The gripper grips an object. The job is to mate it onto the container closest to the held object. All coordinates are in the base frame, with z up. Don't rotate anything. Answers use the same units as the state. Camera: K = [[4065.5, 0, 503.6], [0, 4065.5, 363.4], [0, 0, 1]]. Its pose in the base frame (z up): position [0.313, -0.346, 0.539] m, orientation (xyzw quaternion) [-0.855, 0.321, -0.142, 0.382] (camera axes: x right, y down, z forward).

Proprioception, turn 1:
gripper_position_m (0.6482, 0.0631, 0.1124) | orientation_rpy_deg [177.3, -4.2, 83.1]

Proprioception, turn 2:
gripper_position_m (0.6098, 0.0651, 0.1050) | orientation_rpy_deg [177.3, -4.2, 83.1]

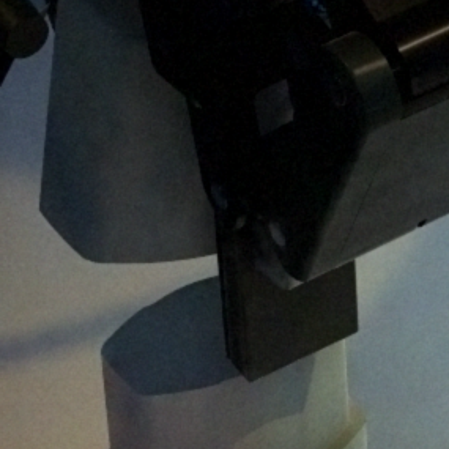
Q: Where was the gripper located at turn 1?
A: (0.6482, 0.0631, 0.1124)

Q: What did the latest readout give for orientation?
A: [177.3, -4.2, 83.1]

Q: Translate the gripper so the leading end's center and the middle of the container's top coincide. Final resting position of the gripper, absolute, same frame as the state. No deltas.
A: (0.6142, 0.0625, 0.0773)
